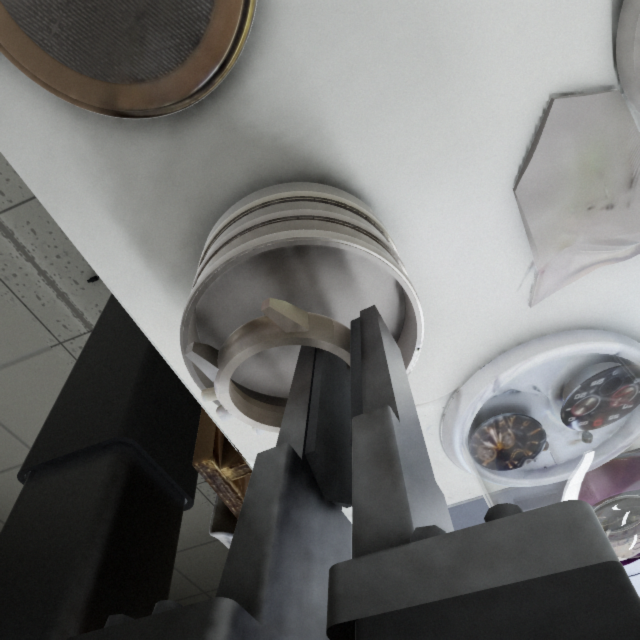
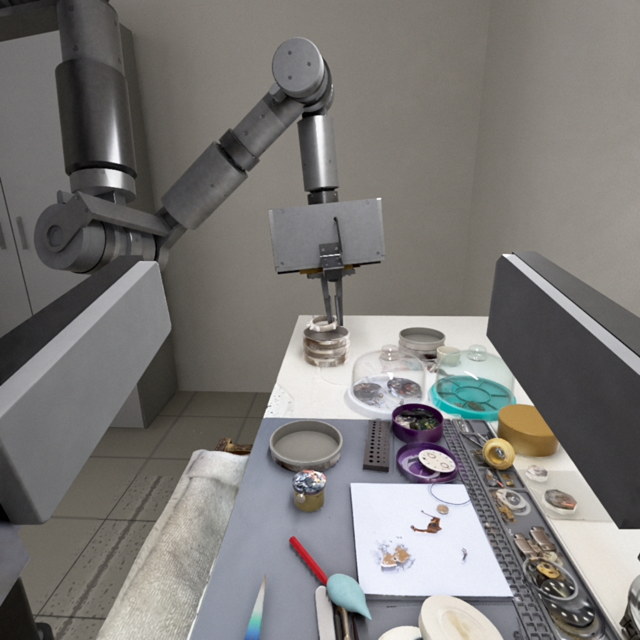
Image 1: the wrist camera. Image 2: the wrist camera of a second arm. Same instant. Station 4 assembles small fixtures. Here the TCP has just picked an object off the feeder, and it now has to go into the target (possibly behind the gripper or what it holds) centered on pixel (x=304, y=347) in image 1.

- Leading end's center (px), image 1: (292, 364)
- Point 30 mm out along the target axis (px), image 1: (312, 429)
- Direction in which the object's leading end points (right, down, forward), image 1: [-0.06, -0.67, 0.74]
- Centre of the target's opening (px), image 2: (325, 332)
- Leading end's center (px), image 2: (323, 326)
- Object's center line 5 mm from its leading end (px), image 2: (323, 323)
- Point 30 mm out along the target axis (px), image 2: (325, 312)
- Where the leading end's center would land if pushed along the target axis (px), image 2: (323, 331)
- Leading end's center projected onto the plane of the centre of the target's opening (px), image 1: (291, 346)
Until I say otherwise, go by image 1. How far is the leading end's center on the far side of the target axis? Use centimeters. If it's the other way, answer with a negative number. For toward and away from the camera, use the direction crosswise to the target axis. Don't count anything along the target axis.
-0.10
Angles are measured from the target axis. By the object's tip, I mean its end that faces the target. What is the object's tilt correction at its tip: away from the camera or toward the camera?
The tip needs 6° away from the camera.
